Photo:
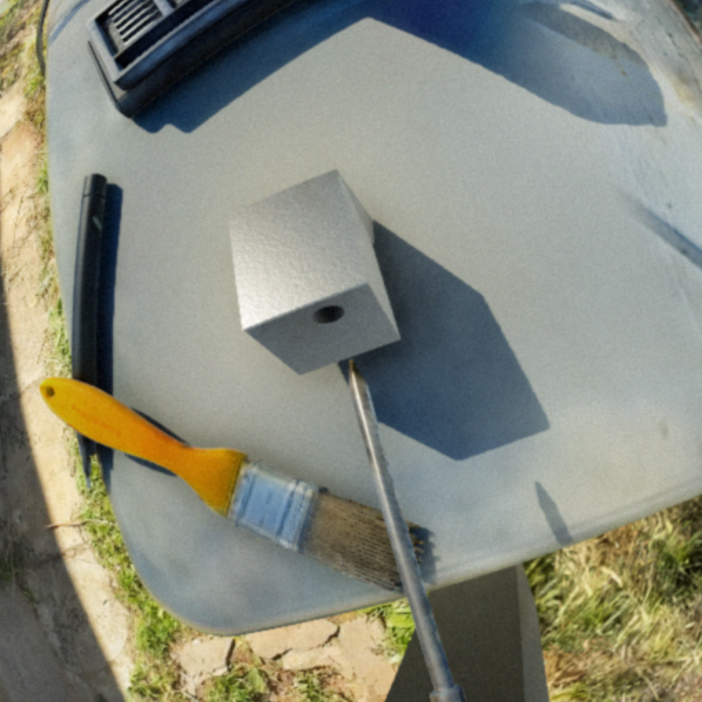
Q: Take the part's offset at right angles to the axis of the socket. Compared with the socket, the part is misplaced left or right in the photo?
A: Right
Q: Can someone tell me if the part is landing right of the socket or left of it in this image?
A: It's landing right of it.
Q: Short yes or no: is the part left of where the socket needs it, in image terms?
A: No
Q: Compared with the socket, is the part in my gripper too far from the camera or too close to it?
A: It's too close to the camera.
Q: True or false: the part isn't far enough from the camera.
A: True
